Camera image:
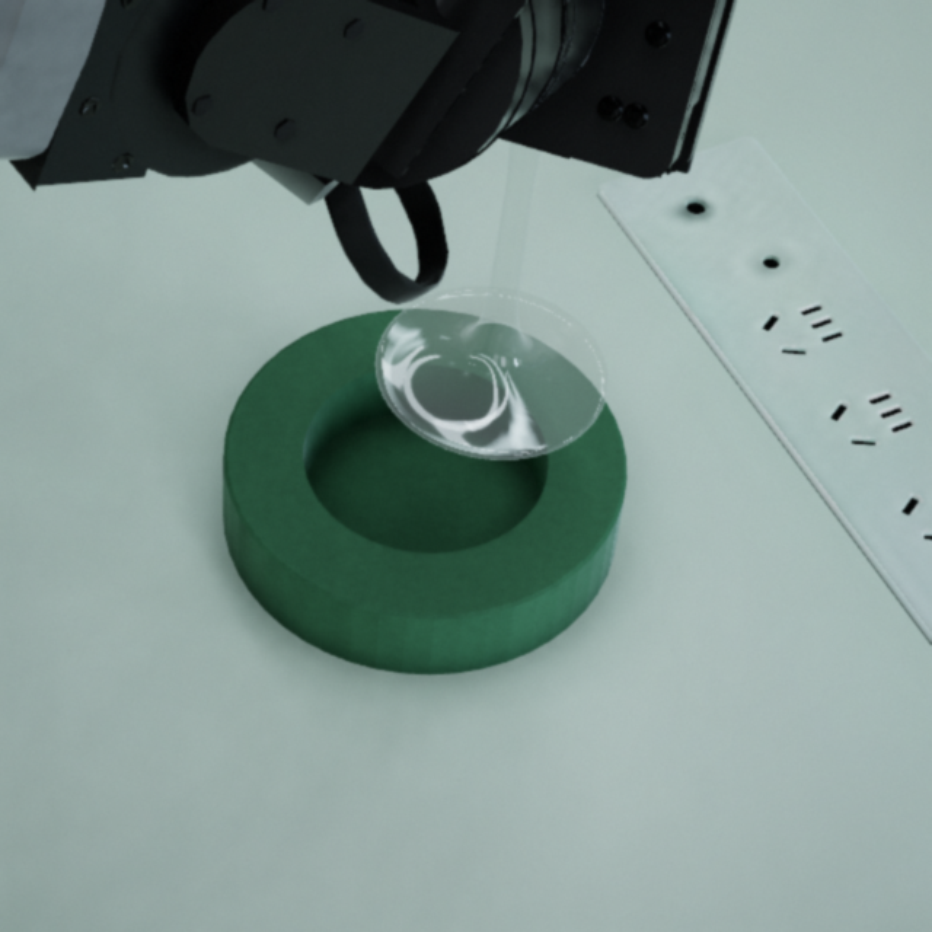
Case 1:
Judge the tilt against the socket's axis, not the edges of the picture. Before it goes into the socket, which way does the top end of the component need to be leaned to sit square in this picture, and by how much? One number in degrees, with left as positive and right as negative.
1.7°
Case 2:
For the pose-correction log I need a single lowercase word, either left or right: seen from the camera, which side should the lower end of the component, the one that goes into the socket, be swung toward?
right
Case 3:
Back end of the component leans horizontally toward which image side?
Right
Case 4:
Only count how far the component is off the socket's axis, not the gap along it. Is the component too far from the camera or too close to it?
Too far from the camera, by 2.0 mm.
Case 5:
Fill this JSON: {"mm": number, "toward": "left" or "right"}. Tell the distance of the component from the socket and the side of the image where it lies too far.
{"mm": 16.7, "toward": "right"}
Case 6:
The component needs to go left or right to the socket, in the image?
Left
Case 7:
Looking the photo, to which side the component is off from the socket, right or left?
Right
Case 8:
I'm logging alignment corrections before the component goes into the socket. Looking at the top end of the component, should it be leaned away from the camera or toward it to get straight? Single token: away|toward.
toward
